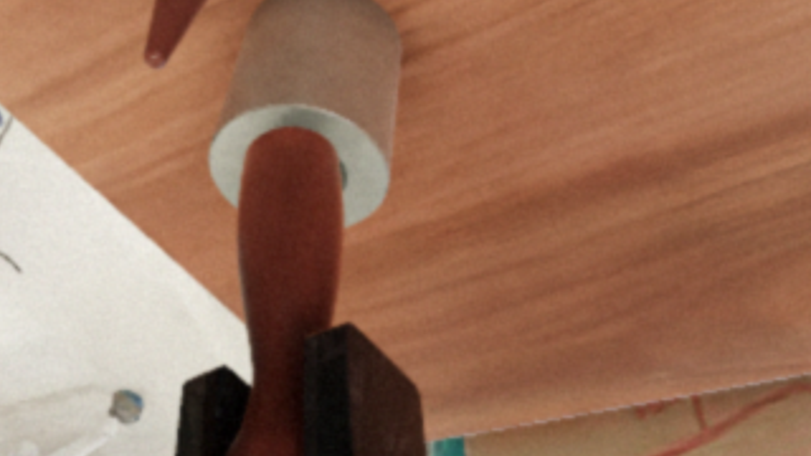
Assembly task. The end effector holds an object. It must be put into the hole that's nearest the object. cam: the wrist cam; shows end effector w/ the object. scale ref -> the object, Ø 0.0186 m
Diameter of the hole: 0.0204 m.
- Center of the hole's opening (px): x=296, y=173
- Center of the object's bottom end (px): x=291, y=160
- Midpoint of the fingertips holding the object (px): x=300, y=381
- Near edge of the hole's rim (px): x=304, y=138
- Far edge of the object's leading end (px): x=284, y=193
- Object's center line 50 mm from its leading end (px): x=288, y=399
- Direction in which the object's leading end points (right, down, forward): [0.06, -0.66, 0.75]
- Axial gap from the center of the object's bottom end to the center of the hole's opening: 7.8 mm
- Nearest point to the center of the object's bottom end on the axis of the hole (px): x=291, y=202
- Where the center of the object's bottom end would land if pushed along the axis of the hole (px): x=297, y=132
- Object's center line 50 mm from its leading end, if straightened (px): x=240, y=400
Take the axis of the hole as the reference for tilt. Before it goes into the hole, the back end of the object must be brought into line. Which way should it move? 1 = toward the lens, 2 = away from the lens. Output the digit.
2
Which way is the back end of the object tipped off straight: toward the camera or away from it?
The back end is tipped toward the camera.
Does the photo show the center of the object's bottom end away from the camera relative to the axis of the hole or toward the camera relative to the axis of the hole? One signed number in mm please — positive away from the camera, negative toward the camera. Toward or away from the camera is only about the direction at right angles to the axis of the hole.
-11.5
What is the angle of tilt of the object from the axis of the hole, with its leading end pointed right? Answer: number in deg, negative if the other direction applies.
-8
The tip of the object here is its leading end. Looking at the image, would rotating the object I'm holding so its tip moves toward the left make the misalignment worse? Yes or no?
Yes
